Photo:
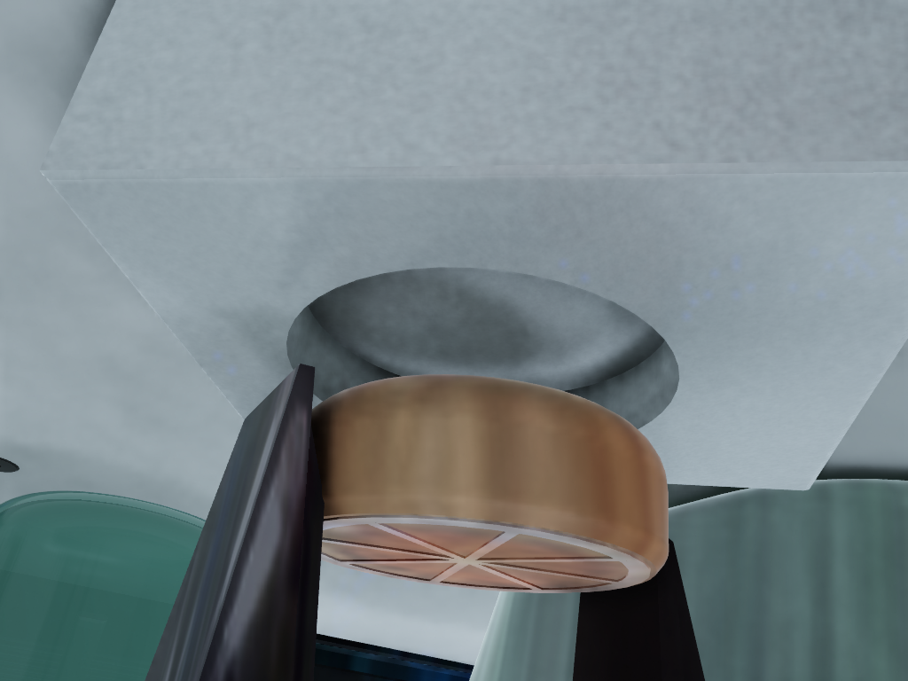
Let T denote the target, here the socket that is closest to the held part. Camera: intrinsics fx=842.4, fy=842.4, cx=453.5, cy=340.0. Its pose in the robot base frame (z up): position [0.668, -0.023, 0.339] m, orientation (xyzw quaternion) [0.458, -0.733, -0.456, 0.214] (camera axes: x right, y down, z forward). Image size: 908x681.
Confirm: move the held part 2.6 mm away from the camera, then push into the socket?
No. That move goes the wrong way. Tilt the held part's back end 5° toward the camera, pivoting on its leading end. Shift the held part 2.6 mm toward the camera. Then guide it straight in.
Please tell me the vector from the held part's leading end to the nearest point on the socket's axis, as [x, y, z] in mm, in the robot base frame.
[2.6, -0.7, 0.0]
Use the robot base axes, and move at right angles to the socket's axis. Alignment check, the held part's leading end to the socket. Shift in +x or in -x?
+x
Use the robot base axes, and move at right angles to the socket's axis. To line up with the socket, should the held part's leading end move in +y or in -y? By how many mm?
0.7 mm -y
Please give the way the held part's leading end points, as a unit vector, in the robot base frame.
[0.08, -0.04, -1.00]
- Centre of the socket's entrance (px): (479, 378)
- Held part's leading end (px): (479, 427)
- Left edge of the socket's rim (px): (288, 359)
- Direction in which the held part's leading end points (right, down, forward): [0.10, -0.90, 0.42]
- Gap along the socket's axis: 7.1 mm
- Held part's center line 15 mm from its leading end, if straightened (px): (470, 522)
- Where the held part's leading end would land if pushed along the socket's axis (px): (483, 386)
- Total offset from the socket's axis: 2.7 mm
